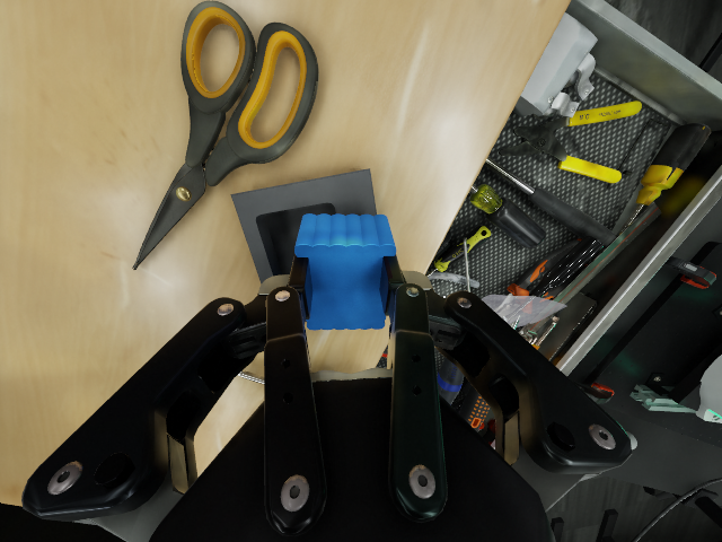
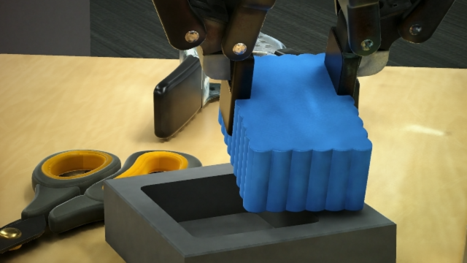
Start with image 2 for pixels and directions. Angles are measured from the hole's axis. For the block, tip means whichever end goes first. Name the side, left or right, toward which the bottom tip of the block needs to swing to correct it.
right
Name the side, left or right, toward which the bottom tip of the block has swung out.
left
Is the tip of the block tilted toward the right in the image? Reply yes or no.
no
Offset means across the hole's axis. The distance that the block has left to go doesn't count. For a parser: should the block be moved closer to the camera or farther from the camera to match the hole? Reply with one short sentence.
It should be moved closer to the camera.
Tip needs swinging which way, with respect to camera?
Toward the camera.
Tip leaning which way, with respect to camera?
Away from the camera.
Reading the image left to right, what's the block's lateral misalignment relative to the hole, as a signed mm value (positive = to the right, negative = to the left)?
+23.9 mm
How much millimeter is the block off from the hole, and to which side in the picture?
23.9 mm to the right
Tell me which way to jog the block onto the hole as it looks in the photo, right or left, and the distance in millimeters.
Left, 23.9 millimeters
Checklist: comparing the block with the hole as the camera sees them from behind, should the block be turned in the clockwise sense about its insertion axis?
No
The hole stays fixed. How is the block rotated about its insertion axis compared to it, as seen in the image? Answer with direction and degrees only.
clockwise 11 degrees
